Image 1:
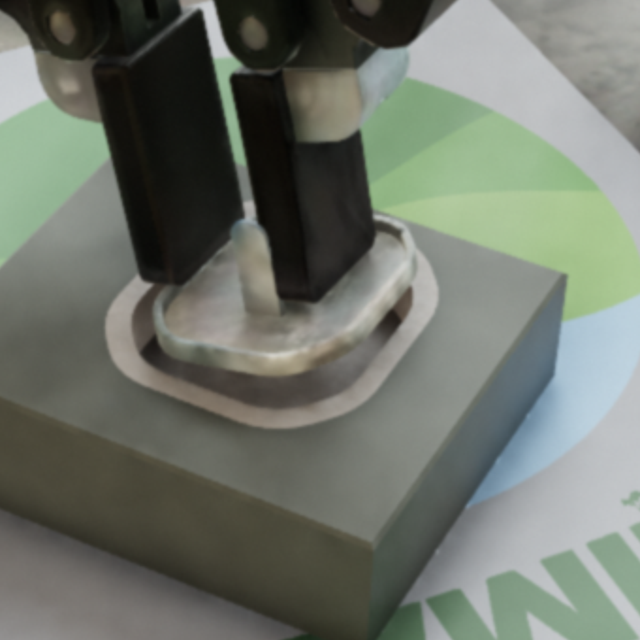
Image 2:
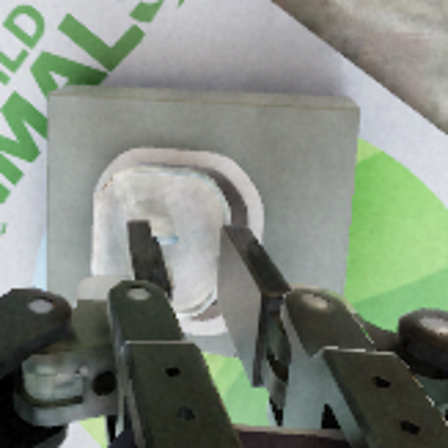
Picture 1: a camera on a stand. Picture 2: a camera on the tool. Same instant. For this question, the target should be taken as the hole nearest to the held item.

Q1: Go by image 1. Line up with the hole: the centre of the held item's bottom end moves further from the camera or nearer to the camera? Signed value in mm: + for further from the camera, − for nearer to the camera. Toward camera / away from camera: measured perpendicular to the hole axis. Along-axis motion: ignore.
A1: 2.9
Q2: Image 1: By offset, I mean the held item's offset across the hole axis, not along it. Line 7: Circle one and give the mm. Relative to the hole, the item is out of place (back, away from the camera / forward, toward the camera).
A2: Forward, toward the camera, 2.9 mm
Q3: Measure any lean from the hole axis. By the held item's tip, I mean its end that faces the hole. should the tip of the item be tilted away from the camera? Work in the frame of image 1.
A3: yes
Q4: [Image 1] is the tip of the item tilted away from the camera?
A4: no
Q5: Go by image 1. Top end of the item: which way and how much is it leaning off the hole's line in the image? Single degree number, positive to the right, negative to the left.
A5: -11°
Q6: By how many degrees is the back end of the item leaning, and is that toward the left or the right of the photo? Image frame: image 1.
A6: 11°, toward the left.
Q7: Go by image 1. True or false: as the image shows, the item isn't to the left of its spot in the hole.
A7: True
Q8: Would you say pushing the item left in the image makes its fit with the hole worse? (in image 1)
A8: No
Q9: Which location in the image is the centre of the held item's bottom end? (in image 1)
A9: (287,297)
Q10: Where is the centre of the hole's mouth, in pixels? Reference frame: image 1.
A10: (273,307)
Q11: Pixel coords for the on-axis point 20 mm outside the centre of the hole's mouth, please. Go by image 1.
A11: (276,201)
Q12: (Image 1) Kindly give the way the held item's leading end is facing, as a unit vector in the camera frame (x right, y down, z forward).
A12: [0.18, 0.83, 0.53]
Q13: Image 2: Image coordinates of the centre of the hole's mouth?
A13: (173,242)
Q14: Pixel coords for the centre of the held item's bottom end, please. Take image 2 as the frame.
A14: (158,240)
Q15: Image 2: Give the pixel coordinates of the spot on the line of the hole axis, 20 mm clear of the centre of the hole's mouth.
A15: (162,270)
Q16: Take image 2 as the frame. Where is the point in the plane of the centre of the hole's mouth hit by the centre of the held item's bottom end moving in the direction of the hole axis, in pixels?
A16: (161,234)
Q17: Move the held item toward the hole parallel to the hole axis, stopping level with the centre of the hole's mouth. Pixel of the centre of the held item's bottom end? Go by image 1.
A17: (286,320)
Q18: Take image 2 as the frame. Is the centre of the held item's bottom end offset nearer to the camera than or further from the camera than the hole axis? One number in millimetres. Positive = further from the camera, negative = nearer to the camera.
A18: -0.6
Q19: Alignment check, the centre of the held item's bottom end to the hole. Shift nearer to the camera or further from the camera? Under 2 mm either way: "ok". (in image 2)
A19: ok
